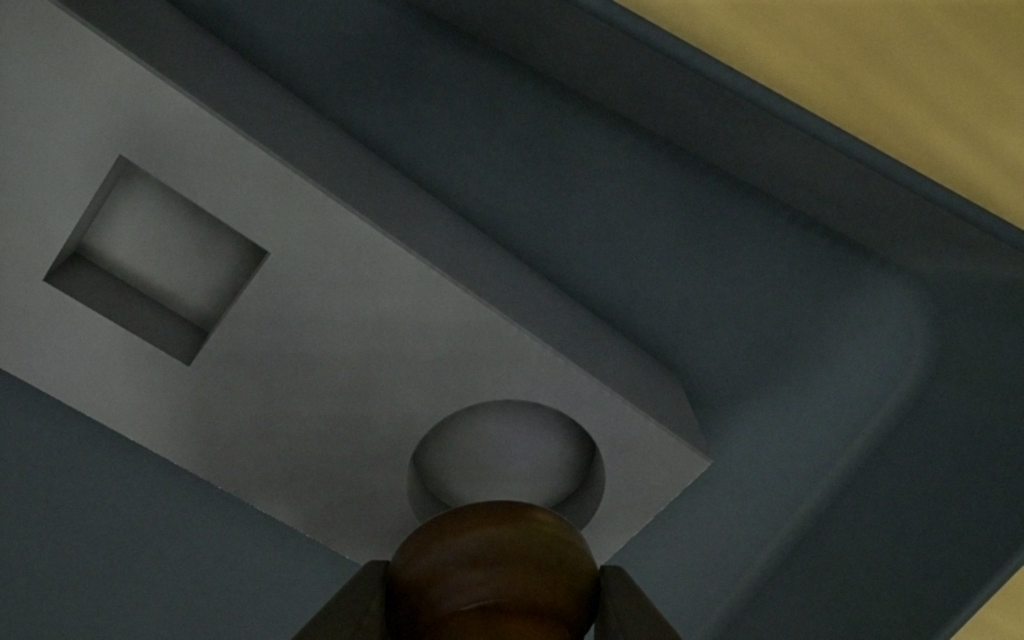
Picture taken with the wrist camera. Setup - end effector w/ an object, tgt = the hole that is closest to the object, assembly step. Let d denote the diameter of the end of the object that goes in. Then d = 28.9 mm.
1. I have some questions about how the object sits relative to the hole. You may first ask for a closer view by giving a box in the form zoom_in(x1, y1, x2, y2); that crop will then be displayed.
zoom_in(290, 260, 670, 640)
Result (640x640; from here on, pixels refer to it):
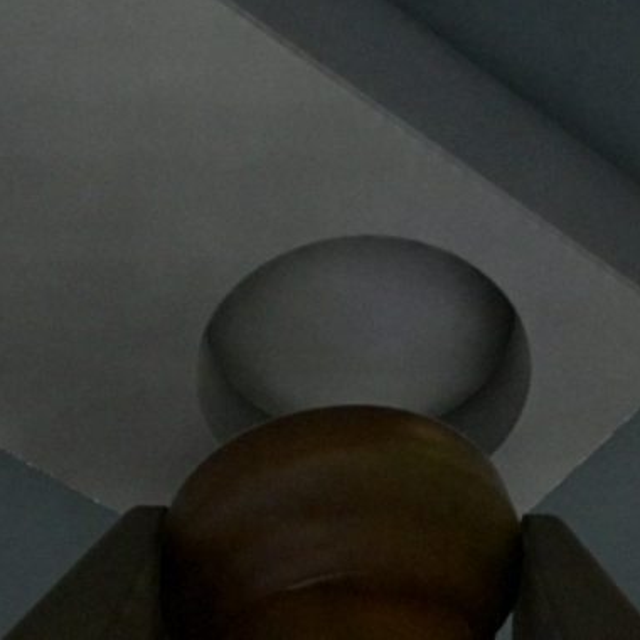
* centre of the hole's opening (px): (364, 377)
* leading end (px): (336, 524)
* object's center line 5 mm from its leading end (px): (343, 575)
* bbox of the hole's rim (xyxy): [195, 235, 530, 506]
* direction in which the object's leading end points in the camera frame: [-0.12, -0.55, 0.83]
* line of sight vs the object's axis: 50 deg

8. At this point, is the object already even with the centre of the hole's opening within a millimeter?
no
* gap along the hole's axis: 18.8 mm
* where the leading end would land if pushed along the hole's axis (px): (333, 379)

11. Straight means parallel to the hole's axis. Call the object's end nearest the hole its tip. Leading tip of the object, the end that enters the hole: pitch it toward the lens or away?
Away

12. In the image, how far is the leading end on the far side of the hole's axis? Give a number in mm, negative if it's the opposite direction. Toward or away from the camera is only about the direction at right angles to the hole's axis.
0.0

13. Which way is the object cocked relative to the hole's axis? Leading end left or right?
left

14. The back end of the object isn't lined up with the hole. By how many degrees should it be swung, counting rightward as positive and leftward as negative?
-4°
